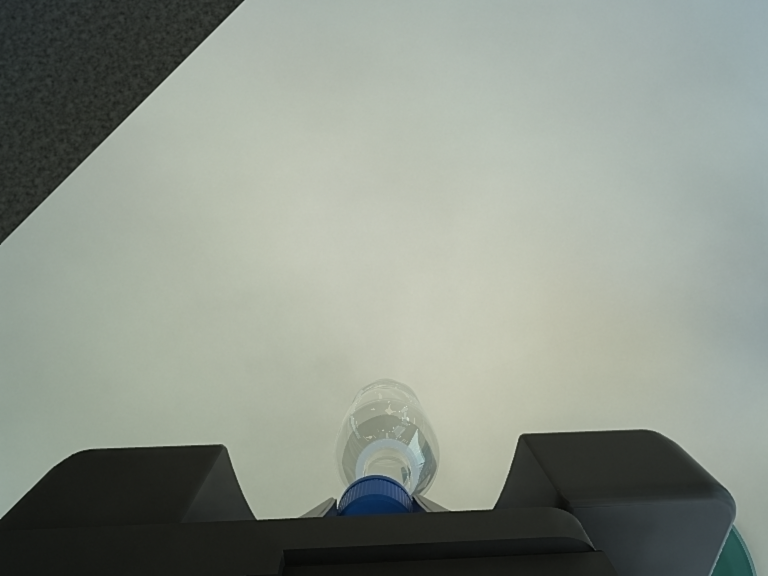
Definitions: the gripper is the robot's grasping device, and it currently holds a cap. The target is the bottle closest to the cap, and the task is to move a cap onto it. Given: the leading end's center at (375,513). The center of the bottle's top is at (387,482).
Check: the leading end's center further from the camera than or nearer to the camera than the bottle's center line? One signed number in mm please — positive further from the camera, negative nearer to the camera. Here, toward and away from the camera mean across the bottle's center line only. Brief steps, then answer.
Leading end at (375,513), bottle at (387,482)
Gap along the axis ≈ 28.0 mm
Pushed straight on, it lands at (376,483)
Its miss has a component of 0.5 px further from the camera
Scale that way ≈ 2.24 px/mm
Offset = 0.5 / 2.24 = 0.2 mm
=> 0.2
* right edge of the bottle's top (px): (413,482)
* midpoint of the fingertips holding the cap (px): (371,506)
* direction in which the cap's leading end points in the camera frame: [-0.01, 0.03, 1.00]
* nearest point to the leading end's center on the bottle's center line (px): (388,512)
